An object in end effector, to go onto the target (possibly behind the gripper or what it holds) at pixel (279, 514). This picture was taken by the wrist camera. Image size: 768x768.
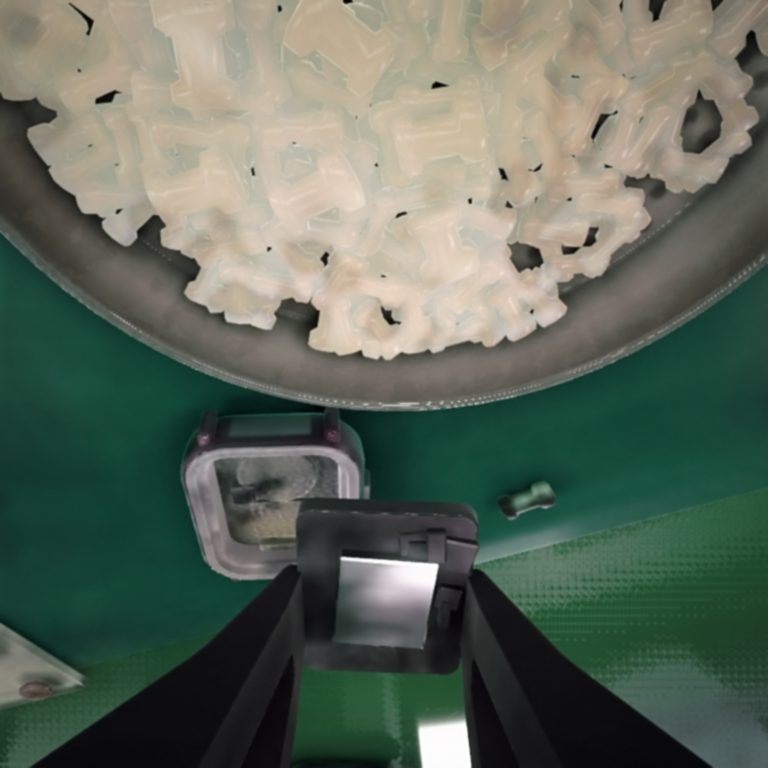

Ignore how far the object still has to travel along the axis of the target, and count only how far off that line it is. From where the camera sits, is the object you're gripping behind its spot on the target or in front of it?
In front
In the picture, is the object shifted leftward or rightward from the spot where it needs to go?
It's shifted rightward.
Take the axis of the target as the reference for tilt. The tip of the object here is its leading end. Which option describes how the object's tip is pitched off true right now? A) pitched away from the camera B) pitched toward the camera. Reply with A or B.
A
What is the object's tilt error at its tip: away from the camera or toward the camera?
The tip is off by 12° away from the camera.
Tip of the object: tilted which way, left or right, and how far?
6° to the right
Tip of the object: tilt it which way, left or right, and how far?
6° to the left
